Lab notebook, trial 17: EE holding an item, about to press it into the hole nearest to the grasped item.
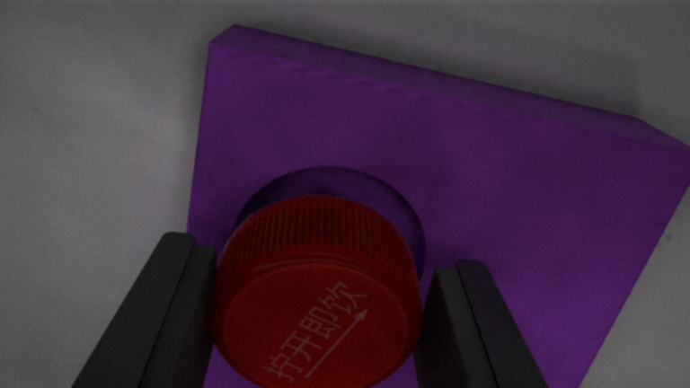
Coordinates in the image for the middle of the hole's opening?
[328, 257]

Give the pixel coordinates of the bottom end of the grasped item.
[317, 274]

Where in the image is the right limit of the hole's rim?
[425, 260]

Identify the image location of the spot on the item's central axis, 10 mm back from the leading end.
[316, 321]

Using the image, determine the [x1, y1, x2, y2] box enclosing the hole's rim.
[229, 166, 426, 335]

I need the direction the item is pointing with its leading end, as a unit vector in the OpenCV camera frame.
[-0.02, -0.52, 0.85]

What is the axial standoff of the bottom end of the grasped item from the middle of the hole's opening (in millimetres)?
12.3 mm

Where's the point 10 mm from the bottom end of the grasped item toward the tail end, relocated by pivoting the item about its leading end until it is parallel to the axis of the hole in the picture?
[315, 314]

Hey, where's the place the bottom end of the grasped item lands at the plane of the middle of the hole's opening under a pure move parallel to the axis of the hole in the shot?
[319, 235]

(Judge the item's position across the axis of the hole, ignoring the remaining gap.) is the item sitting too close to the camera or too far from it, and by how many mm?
too close to the camera, 4.4 mm

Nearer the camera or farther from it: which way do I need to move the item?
Farther from it.

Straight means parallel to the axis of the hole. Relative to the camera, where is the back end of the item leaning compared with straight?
Away from the camera

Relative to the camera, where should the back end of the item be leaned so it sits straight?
Toward the camera
